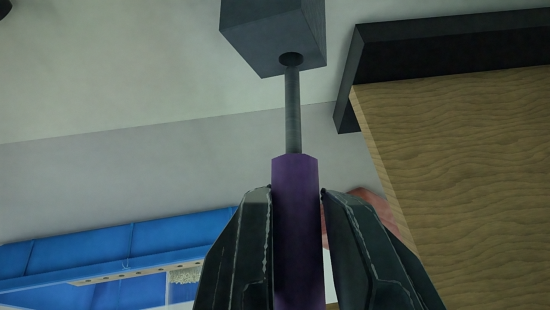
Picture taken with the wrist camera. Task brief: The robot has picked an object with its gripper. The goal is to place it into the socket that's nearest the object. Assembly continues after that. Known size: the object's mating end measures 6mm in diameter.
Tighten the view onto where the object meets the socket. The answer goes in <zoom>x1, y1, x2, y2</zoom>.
<zoom>220, 30, 330, 140</zoom>
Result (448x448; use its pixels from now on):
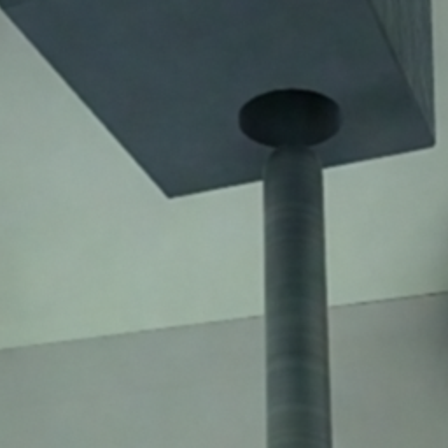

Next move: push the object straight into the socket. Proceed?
No. Swing the object's rear end 8° away from the camera, pivoting on its leading end. Then guide it straight in.
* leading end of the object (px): (292, 150)
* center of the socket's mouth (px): (290, 119)
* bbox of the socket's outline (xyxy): [237, 88, 343, 148]
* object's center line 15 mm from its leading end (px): (295, 276)
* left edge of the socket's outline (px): (237, 120)
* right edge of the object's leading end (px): (318, 149)
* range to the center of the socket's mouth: 13.5 cm
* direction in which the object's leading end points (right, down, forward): [0.00, -0.92, 0.40]
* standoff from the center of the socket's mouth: 3.2 mm
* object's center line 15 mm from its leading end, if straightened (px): (292, 287)
